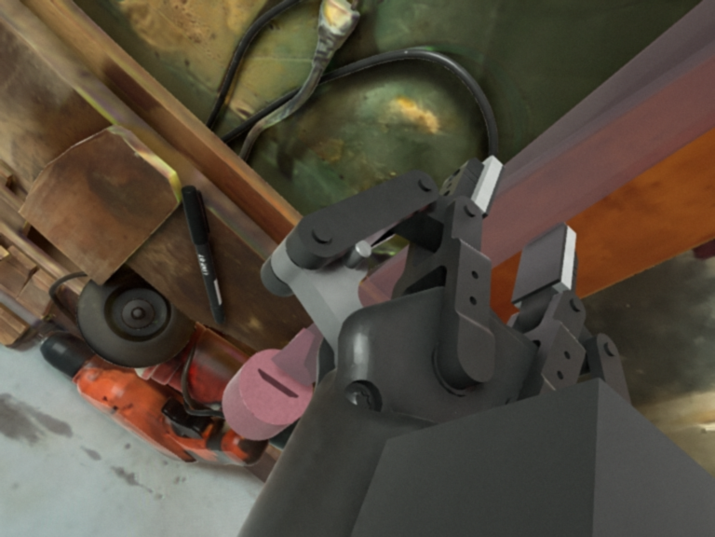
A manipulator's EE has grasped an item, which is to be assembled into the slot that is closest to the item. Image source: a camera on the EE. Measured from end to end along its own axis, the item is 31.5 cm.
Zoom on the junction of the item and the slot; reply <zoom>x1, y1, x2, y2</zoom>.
<zoom>230, 330, 330, 430</zoom>
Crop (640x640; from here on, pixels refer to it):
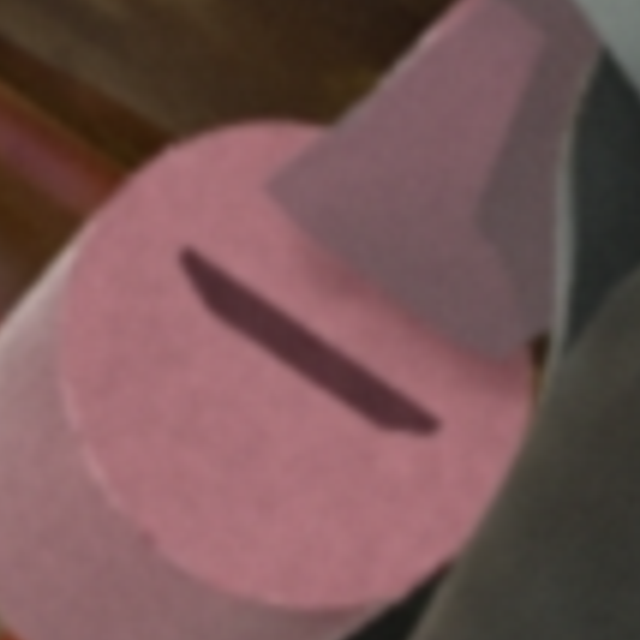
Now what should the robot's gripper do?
Tilt the item's tail end 3° left and 2° toward the top of the picture, pivoting on its leading end. Move the item 1.8 mm toward the bottom of the picture. Then slide it straight in.
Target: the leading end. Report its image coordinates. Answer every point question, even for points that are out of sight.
[378, 277]
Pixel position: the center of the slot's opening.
[305, 352]
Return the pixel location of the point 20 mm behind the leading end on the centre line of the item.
[456, 221]
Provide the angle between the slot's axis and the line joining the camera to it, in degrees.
29
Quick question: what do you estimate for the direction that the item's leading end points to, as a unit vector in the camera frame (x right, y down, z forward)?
[-0.54, 0.47, 0.70]
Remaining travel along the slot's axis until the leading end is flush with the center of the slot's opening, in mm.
21.0 mm
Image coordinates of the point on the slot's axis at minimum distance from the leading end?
[372, 290]
